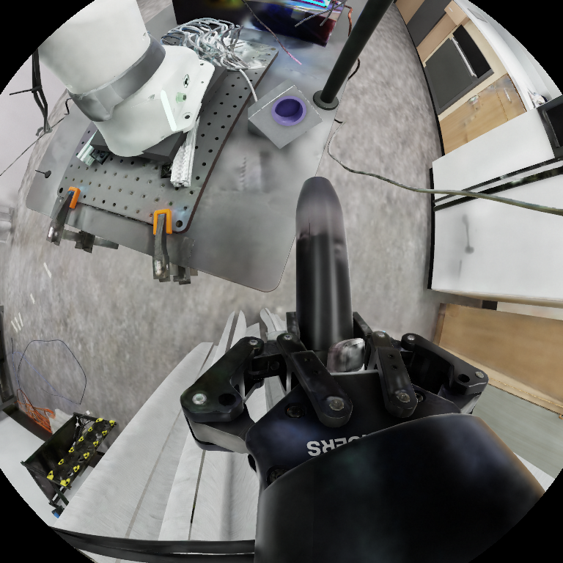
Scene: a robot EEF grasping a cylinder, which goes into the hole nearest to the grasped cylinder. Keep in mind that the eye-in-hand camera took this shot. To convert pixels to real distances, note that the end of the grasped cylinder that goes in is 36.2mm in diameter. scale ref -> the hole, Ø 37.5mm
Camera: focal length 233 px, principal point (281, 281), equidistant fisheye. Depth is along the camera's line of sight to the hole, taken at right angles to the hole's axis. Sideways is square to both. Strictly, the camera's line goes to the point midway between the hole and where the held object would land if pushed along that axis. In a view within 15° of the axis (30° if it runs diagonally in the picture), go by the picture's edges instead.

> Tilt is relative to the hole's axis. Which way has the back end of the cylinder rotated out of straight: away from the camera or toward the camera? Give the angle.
Away from the camera, 8°
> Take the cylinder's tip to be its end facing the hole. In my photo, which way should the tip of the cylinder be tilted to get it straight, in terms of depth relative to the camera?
Away from the camera
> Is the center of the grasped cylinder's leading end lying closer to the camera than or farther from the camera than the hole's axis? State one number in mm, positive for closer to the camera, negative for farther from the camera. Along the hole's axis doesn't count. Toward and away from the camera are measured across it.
-13
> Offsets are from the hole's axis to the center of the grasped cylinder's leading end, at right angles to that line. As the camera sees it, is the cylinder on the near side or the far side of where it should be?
the far side
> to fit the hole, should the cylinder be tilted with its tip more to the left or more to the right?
left
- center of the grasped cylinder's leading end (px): (316, 184)
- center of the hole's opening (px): (289, 111)
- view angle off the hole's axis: 22 deg
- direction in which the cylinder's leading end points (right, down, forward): [0.02, -0.96, 0.29]
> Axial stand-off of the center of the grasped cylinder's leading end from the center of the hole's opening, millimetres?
Hard to tell from this far: roughly 124 to 158 mm. A closer look would help.
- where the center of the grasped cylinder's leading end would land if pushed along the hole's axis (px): (292, 118)
